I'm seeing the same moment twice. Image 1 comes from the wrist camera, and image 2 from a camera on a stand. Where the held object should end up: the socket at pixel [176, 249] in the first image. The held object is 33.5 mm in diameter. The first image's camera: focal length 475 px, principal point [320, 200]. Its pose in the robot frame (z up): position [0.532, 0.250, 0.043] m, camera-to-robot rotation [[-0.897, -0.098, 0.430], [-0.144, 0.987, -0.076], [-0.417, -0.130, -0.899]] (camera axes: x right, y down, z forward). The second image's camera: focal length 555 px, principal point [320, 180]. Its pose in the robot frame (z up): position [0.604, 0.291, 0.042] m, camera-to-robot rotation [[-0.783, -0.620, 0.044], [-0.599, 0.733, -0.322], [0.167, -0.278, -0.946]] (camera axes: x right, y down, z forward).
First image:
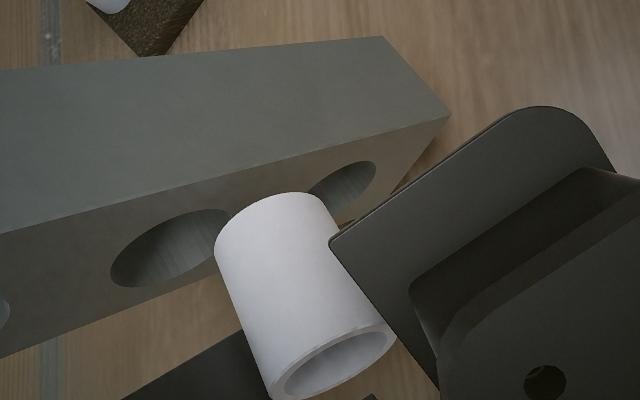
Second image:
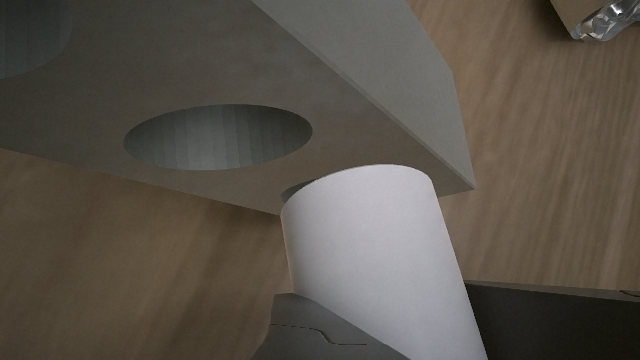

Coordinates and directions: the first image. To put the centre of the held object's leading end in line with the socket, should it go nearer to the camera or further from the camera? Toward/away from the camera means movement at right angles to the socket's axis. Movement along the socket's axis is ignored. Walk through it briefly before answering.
The first image: leading end at [271, 233], socket at [176, 249]
The second image: leading end at [356, 203], socket at [220, 142]
Let g be the gap along the axis, d the offset away from the first image's camera, and s the offset to the right in the first image
s ≈ 25.8 mm
In the first image it looks 8.2 mm out along the axis: 0.91 g + 0.42 d - 0.04 s = 8.2
In the second image it looks 27.8 mm across the axis (right is positive): -0.51 d + 0.86 s = 27.8
Solving: g = 15.2 mm, d = -11.0 mm
Answer: further

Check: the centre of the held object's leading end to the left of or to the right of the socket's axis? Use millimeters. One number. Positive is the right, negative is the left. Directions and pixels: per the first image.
25.8

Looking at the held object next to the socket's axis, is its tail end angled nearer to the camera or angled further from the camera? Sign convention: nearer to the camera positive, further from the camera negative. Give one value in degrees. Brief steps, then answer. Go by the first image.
If it were straight, the held object would be seen about 69° from end-on
It's seen about 57° from end-on
Its tail end leans 69 - 57 = 12° nearer to the camera, so its leading end points further from the camera
Answer: 12

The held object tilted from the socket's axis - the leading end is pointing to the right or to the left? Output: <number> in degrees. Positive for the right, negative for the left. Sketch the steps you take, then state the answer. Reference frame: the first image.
Leading end at [271, 233]
30 mm back along its center line: [317, 325]
If it were straight, that would be at [329, 326]
The difference has a component of 12.5 px to the left
At about 4.0 px/mm, that's 12.5 / 4.0 = 3.1 mm
Its tail end leans asin(3.1 / 30) = 6° that way, so its leading end points to the right
Answer: 6
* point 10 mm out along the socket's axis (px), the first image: [190, 277]
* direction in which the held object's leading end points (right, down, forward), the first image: [-0.43, -0.71, 0.56]
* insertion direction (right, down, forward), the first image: [-0.53, -0.77, 0.36]
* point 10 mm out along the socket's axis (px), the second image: [225, 187]
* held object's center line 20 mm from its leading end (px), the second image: [377, 291]
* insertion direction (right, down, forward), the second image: [-0.13, -0.96, 0.26]
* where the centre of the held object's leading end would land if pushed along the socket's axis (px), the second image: [346, 138]
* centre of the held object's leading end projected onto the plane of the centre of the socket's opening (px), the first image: [246, 192]

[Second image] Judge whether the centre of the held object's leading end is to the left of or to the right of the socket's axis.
right
